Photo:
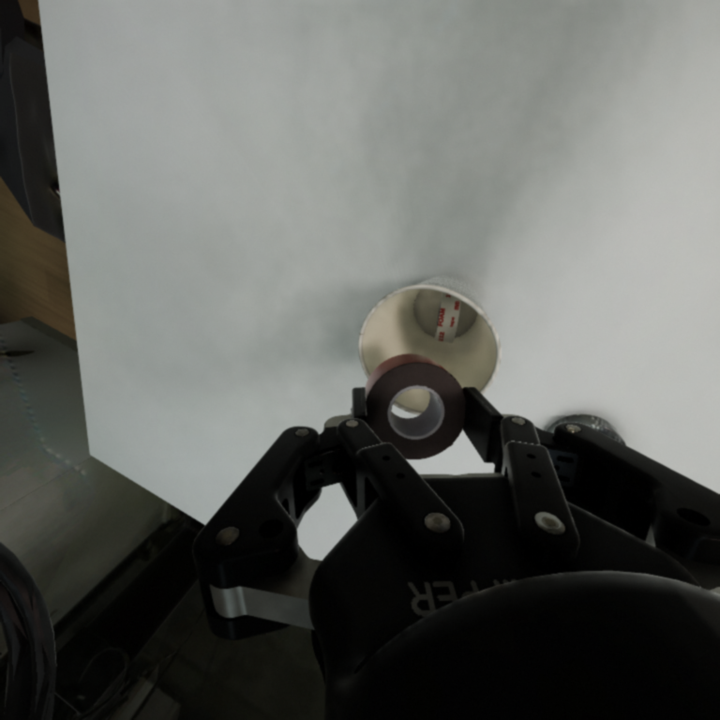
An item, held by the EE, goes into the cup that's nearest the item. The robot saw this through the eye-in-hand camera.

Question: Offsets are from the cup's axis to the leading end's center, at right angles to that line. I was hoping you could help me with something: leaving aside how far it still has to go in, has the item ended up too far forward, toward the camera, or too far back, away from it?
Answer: back

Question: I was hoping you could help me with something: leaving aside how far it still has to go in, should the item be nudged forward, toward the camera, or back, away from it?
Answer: forward

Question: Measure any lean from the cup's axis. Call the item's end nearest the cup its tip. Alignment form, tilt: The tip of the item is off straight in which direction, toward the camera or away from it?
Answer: The tip is off straight by 17° away from the camera.

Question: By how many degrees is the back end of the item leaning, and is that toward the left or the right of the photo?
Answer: 15°, toward the right.

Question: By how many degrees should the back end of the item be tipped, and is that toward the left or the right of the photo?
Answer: 15°, toward the left.
